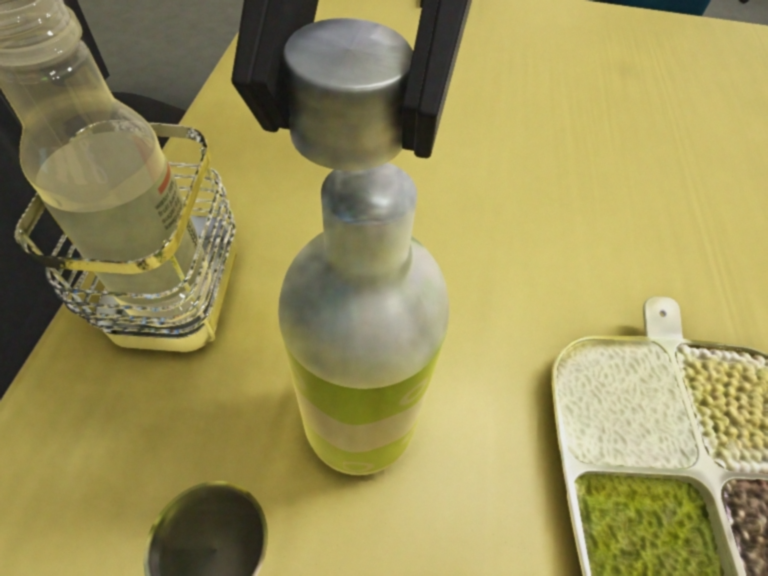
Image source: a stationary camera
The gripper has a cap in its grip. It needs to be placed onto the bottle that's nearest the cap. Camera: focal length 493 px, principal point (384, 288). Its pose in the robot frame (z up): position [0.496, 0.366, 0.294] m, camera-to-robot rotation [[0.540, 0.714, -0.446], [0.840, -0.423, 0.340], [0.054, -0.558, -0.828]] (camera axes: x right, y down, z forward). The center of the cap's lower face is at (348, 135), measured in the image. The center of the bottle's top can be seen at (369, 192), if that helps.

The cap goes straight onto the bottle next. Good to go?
Not yet. Move the cap 5.7 mm right and 1.5 mm closer to the camera. Then guide it straight on.
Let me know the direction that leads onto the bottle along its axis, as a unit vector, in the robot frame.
[0.00, 0.00, -1.00]
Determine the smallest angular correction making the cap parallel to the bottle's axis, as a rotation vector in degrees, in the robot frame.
[1, 1, 0]
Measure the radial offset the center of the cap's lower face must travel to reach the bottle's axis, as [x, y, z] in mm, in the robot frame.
[4.3, 4.0, 0.0]
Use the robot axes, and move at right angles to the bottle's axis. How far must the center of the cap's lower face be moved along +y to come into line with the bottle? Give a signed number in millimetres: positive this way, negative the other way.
4.0
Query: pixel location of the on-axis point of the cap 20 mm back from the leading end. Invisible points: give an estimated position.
(349, 59)
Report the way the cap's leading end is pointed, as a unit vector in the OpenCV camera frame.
[-0.06, 0.58, 0.81]
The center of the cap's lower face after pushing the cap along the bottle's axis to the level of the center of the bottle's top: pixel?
(349, 187)
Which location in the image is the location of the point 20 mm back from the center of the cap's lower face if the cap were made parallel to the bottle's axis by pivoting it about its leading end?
(348, 61)
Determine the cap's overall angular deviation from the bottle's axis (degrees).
2 deg
